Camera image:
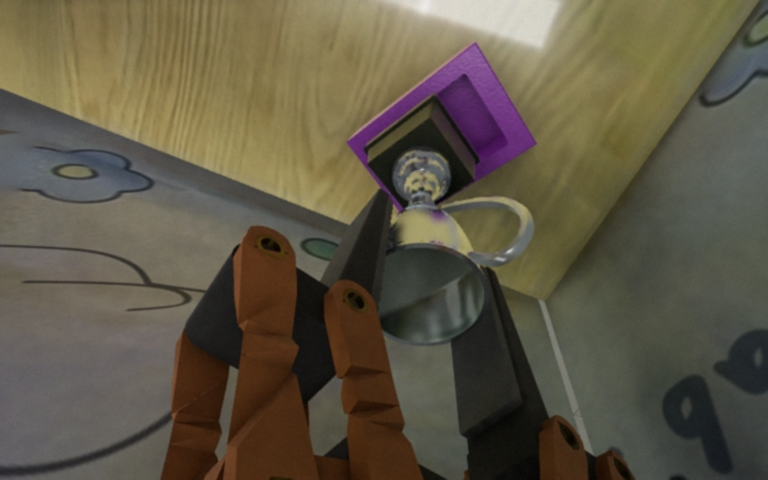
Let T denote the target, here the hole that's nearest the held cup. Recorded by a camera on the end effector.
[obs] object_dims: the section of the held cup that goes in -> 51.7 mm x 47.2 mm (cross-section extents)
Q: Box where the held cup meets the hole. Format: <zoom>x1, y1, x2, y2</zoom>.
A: <zoom>270, 0, 640, 370</zoom>
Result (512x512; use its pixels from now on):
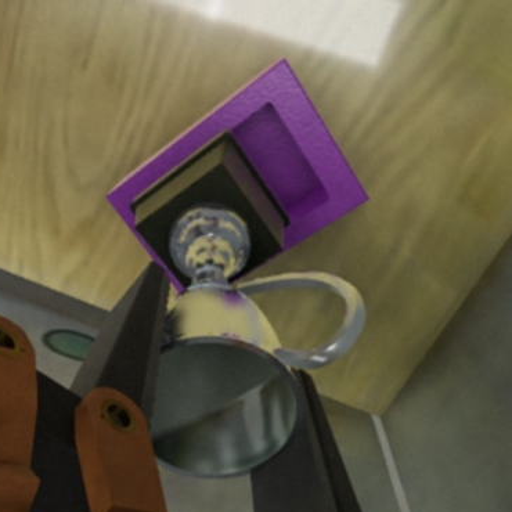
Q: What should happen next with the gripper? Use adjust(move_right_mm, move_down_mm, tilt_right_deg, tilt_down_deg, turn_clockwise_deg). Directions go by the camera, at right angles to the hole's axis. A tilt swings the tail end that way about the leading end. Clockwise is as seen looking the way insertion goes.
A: adjust(15.8, -3.6, -4, -4, 0)
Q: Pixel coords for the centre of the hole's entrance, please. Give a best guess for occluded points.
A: [248, 187]
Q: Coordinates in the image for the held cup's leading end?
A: [209, 209]
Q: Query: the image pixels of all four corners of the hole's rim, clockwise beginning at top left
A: [166, 177], [270, 100], [331, 198], [228, 263]
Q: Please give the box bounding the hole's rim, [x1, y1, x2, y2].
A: [166, 100, 331, 263]
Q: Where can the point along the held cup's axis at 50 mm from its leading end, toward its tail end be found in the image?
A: [207, 254]
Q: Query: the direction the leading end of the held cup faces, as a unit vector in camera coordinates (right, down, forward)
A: [0.10, -0.52, 0.85]
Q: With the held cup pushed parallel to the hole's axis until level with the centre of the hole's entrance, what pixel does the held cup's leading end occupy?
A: [214, 194]
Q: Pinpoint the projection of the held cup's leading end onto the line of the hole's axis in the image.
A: [247, 202]
